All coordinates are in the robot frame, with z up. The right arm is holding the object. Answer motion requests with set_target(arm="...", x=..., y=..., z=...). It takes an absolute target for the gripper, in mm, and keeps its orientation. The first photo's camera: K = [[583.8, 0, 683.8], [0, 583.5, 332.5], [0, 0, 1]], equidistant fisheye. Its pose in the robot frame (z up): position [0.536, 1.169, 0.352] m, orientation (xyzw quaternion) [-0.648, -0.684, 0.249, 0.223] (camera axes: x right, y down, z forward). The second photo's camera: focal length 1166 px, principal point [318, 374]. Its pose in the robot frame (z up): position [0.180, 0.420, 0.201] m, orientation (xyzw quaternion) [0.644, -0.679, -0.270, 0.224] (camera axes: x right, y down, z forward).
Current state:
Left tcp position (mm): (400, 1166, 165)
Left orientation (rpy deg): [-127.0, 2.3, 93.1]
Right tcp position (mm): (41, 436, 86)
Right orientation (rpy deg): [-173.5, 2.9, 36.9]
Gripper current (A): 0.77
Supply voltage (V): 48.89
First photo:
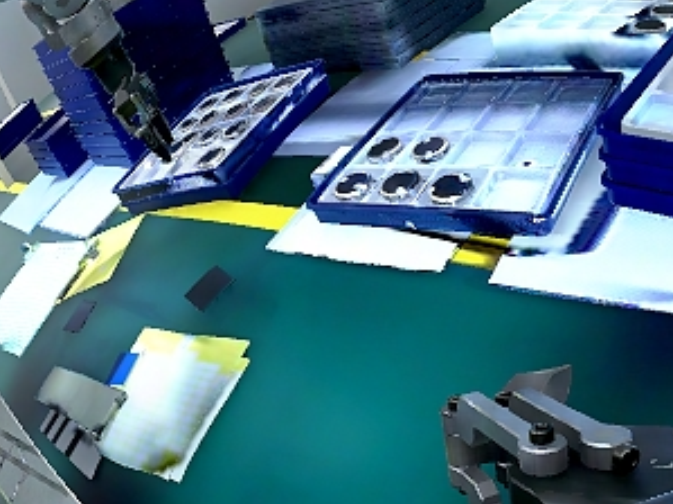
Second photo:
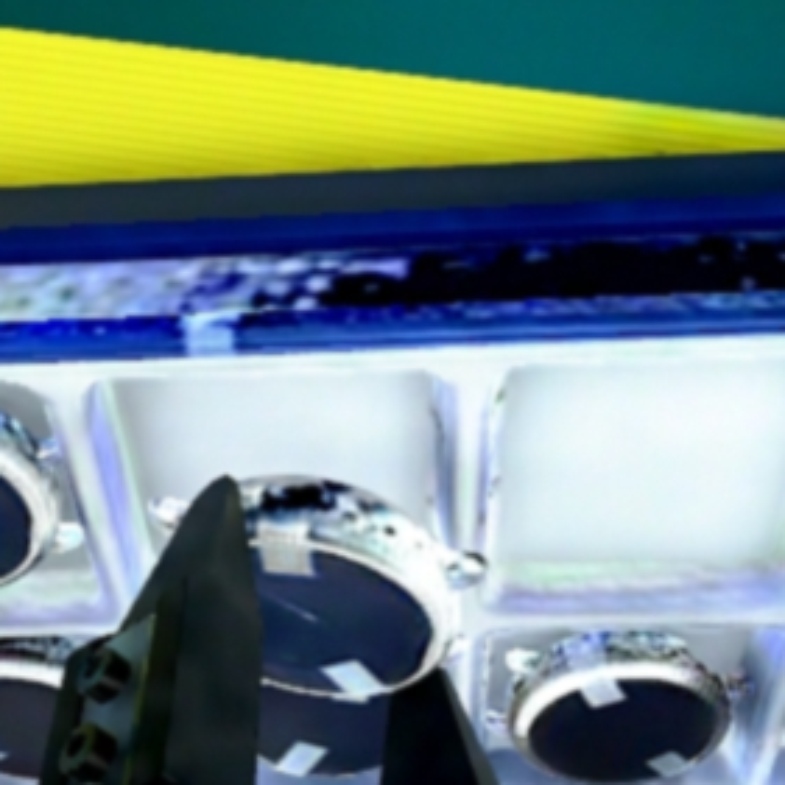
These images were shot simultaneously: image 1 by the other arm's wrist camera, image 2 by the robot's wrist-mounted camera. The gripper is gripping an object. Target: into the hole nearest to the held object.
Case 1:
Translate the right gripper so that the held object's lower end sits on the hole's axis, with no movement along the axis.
set_target(arm="right", x=34, y=444, z=86)
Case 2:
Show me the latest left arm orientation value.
[-127.0, 2.3, 93.1]
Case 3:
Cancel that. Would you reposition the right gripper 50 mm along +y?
set_target(arm="right", x=41, y=486, z=86)
